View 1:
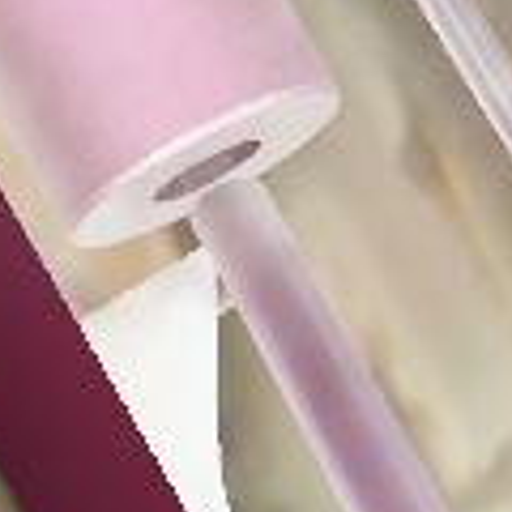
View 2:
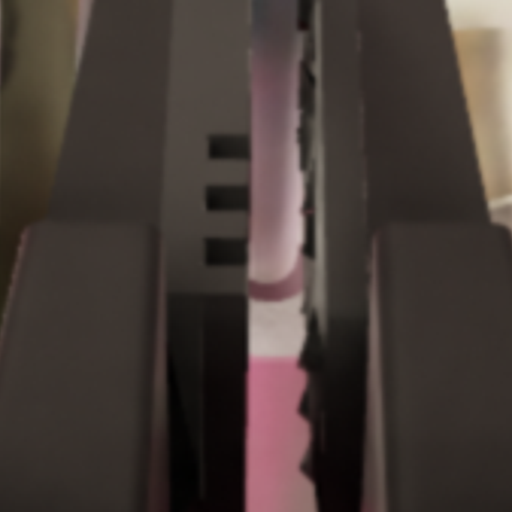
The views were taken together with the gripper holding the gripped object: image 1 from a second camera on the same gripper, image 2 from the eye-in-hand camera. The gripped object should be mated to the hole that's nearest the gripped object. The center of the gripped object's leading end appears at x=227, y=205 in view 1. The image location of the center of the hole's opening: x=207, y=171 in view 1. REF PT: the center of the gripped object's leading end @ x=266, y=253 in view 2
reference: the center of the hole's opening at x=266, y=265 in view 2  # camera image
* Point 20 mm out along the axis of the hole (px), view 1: x=373, y=467
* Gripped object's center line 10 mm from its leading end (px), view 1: x=300, y=334
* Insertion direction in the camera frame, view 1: [-0.49, -0.87, 0.06]
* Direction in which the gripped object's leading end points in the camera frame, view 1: [-0.46, -0.77, 0.44]
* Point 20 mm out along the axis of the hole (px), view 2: x=291, y=86
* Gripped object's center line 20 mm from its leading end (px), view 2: x=267, y=165
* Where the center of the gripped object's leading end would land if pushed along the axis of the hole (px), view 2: x=263, y=274
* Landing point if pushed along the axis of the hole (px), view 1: x=206, y=167
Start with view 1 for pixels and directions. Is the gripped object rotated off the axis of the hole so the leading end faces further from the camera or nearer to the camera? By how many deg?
23 degrees further
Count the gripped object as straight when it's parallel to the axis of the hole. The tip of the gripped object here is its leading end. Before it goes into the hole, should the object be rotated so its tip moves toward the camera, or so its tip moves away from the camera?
It should be rotated so its tip moves toward the camera.
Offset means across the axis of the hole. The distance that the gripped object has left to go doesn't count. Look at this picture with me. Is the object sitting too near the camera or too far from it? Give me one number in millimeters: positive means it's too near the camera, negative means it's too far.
+1.0 mm
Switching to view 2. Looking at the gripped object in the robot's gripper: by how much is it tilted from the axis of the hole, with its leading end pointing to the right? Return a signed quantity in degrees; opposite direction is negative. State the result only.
2
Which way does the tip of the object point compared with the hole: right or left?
Right
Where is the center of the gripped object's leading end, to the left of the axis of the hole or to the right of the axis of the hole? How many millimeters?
0.1 mm left
